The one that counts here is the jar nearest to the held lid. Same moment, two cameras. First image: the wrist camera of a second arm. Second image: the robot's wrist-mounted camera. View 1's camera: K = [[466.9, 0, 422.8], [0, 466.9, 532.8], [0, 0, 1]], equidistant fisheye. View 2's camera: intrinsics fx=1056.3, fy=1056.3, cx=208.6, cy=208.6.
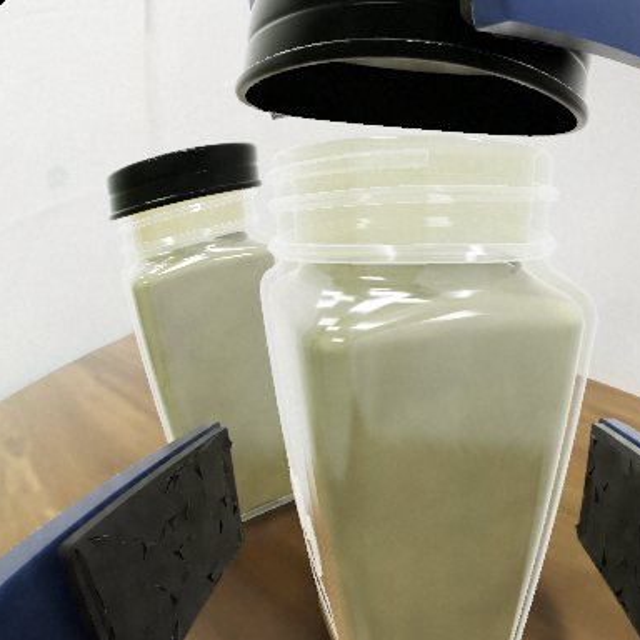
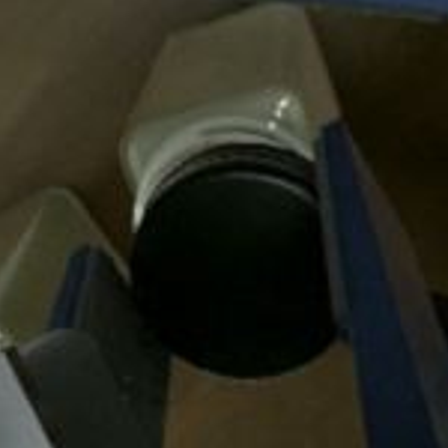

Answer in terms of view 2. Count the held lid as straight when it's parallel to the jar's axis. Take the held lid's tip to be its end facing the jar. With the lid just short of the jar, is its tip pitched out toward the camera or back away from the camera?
Back away from the camera
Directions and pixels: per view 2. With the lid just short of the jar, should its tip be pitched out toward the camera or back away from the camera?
Out toward the camera
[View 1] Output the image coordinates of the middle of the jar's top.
[412, 144]
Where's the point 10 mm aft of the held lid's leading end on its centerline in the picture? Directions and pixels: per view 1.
[420, 36]
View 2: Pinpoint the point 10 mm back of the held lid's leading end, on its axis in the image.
[244, 271]
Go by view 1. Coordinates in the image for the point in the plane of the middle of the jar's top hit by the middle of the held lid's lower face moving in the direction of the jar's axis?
[411, 142]
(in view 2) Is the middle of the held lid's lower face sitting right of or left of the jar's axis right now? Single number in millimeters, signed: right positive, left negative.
3.8
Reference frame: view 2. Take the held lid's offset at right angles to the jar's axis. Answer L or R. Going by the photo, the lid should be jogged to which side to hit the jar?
L
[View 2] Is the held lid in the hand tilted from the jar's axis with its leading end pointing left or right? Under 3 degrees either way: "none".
right
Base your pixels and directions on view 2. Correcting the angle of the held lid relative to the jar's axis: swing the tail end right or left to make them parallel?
right
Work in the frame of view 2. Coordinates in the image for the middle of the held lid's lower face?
[249, 252]
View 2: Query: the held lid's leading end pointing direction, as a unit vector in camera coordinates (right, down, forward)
[0.14, -0.30, 0.94]
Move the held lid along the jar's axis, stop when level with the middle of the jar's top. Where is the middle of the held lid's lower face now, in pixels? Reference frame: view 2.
[250, 239]
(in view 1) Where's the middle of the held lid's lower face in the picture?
[411, 104]
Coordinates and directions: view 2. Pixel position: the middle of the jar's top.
[230, 237]
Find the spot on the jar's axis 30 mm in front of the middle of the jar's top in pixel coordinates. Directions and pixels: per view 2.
[219, 317]
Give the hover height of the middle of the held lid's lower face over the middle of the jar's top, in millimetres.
5.2
